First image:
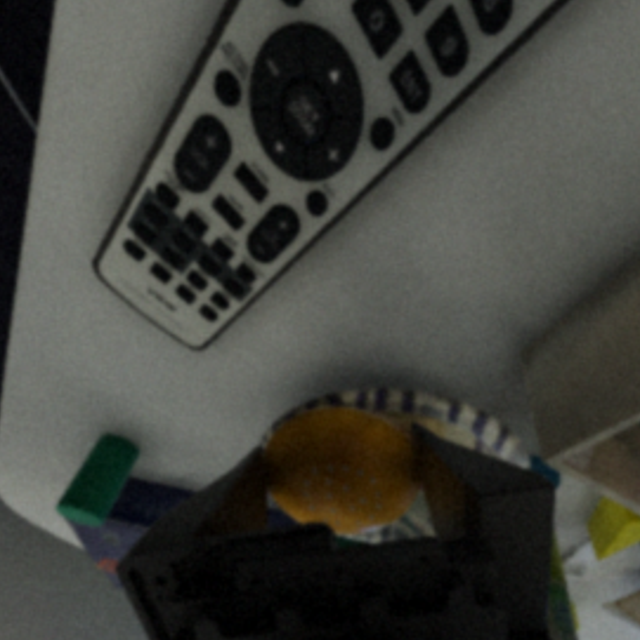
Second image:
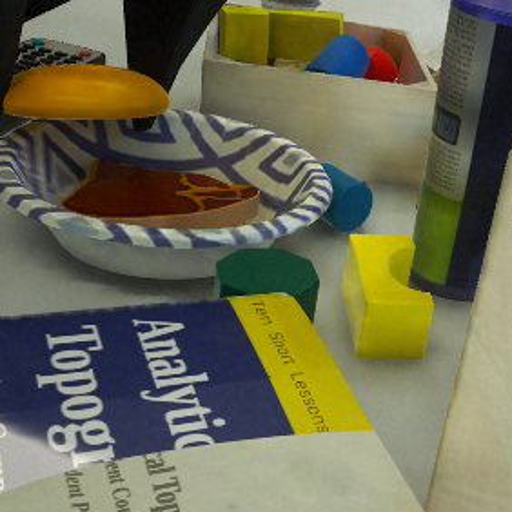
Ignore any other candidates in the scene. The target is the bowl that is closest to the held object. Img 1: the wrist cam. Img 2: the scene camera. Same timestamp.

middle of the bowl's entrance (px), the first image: (384, 491)
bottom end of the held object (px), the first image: (341, 468)
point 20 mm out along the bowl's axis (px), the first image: (381, 523)
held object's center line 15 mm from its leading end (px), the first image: (338, 490)
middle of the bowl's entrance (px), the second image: (169, 163)
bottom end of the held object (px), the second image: (85, 112)
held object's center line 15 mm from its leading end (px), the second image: (82, 79)
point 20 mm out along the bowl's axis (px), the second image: (169, 121)
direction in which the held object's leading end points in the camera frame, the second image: [-0.04, 0.94, 0.35]
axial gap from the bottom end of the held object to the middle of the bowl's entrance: 12 mm
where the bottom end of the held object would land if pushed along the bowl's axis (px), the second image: (87, 137)
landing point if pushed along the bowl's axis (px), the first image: (344, 449)

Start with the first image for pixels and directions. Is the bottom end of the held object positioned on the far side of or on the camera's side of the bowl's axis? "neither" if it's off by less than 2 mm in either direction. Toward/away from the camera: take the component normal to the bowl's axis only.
camera's side

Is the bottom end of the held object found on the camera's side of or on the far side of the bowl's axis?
camera's side

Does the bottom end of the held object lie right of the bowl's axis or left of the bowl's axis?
left

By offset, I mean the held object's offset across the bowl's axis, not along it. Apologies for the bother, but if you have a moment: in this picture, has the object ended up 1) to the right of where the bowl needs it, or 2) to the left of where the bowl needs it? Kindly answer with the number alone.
2

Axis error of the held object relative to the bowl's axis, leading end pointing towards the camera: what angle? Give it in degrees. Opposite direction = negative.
-15

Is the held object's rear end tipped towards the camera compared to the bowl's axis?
yes
